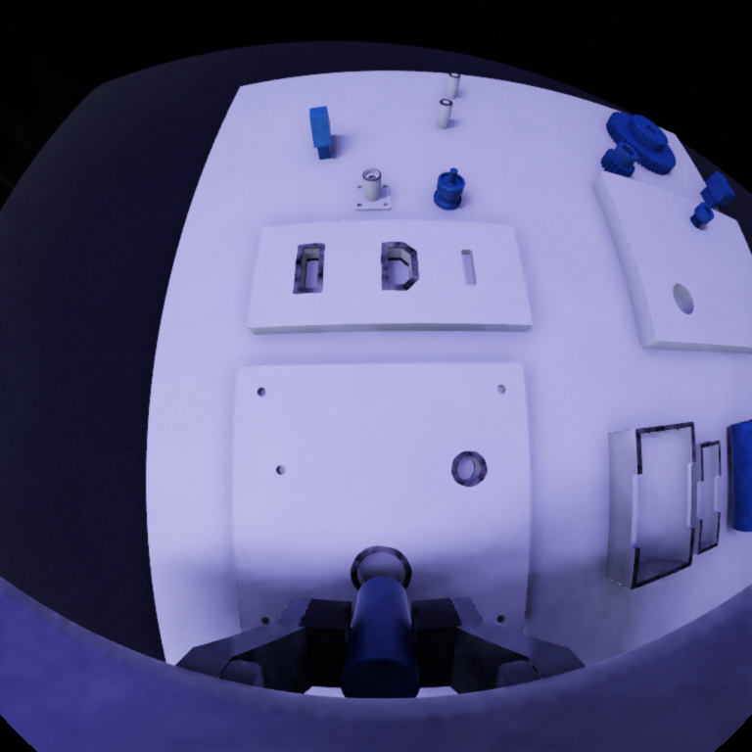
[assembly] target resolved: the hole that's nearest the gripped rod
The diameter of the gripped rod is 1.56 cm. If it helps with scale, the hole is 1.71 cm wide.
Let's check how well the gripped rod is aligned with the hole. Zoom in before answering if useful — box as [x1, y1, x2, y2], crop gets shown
[300, 480, 490, 670]
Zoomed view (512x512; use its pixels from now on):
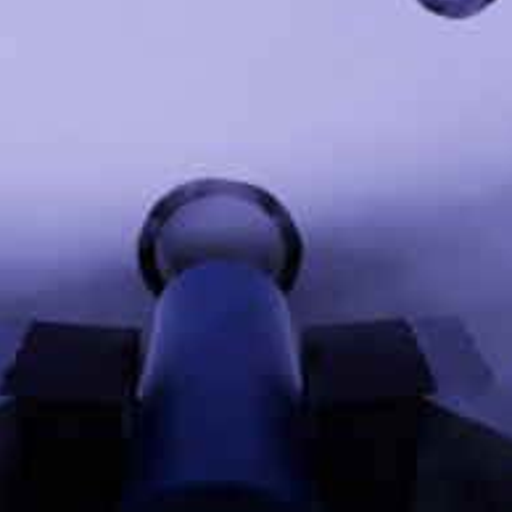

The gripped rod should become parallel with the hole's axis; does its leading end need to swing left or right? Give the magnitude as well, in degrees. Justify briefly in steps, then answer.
Leading end at (222, 316)
30 mm back along its center line: (220, 441)
If it were straight, that would be at (222, 437)
The difference has a component of 2.1 px left
At about 11.16 px/mm, that's 2.1 / 11.16 = 0.2 mm
Its back end leans asin(0.2 / 30) = 0° that way
Answer: 0°

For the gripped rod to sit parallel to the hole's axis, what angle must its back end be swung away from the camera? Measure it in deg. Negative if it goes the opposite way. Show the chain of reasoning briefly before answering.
If it were straight, the gripped rod would be seen about 23° from end-on
It's seen about 24° from end-on
Its back end leans 24 - 23 = 1° away from the camera, so its leading end points towards the camera
Answer: -1

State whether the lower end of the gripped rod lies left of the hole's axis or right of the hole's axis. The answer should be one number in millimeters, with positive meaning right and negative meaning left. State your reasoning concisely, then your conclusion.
Leading end at (222, 316), hole at (220, 254)
Gap along the axis ≈ 13.4 mm
Pushed straight in, it lands at (222, 278)
Its miss has a component of 2.4 px right
Scale that way ≈ 7.57 px/mm
Offset = 2.4 / 7.57 = 0.3 mm
Answer: +0.3

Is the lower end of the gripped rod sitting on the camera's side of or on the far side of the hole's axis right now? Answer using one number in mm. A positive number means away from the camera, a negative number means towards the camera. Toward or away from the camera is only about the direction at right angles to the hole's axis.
+3.5

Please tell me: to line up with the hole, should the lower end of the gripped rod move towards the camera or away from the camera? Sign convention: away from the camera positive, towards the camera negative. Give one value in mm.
-3.5

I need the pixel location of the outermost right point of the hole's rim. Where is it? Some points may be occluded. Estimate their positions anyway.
(285, 254)

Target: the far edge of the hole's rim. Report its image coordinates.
(219, 311)

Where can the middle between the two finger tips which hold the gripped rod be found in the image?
(220, 381)

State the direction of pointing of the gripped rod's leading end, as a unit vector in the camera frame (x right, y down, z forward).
[0.02, 0.21, 0.98]

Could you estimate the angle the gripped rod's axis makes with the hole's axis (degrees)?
1°

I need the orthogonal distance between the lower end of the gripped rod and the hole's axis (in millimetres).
3.5 mm
